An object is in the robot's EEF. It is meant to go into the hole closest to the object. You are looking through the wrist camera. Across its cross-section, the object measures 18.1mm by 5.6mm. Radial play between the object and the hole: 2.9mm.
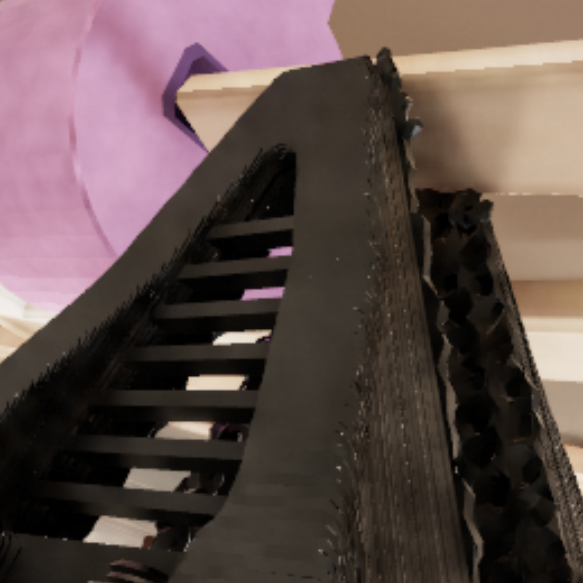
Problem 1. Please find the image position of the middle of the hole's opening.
(234, 125)
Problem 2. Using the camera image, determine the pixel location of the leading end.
(215, 133)
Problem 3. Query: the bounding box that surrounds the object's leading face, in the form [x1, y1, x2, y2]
[176, 76, 253, 188]
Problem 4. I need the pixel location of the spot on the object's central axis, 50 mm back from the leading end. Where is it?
(525, 122)
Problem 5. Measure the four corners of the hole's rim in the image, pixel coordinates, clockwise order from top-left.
(198, 50), (292, 137), (268, 197), (168, 111)
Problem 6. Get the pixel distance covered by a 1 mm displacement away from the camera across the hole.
4.6
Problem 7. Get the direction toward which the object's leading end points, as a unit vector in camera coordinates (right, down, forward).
[-0.71, 0.05, 0.70]
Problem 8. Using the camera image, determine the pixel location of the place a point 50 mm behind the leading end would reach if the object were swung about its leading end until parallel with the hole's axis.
(523, 92)
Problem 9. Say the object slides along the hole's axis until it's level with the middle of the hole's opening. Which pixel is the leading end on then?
(179, 137)
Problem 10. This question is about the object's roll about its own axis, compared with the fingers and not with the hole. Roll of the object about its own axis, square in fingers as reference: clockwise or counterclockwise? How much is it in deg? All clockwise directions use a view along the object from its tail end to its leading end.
Clockwise, 16°
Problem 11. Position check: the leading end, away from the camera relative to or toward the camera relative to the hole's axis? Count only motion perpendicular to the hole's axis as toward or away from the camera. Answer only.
Toward
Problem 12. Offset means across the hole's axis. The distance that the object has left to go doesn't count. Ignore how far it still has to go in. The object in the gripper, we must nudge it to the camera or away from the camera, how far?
Away from the camera, 11 mm.
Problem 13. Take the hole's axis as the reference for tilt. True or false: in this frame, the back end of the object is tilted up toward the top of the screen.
False
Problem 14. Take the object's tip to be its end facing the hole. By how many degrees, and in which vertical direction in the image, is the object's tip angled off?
4° up
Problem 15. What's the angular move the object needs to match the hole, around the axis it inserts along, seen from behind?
15 degrees counterclockwise
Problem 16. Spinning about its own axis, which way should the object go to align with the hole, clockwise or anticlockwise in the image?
It should go anticlockwise.
